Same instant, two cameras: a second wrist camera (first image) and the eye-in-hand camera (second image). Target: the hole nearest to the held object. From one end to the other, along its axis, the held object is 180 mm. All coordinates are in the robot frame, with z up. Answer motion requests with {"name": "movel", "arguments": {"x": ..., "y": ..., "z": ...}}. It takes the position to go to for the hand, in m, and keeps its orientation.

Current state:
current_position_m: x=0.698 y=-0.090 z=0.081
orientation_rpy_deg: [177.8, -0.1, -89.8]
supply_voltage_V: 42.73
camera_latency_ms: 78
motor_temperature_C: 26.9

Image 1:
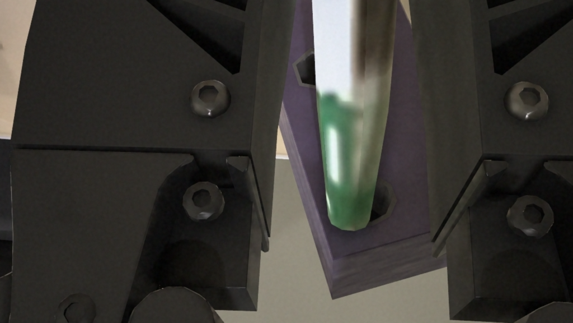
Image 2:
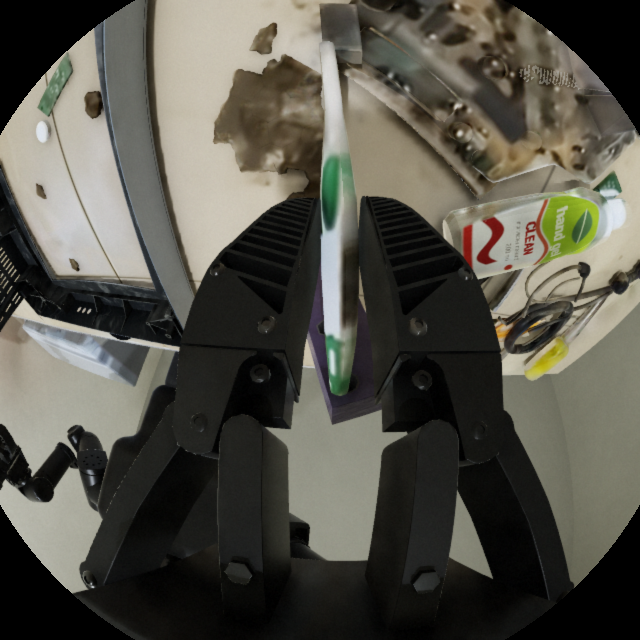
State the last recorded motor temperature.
26.9 C
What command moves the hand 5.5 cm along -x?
{"name": "movel", "arguments": {"x": 0.643, "y": -0.090, "z": 0.081}}
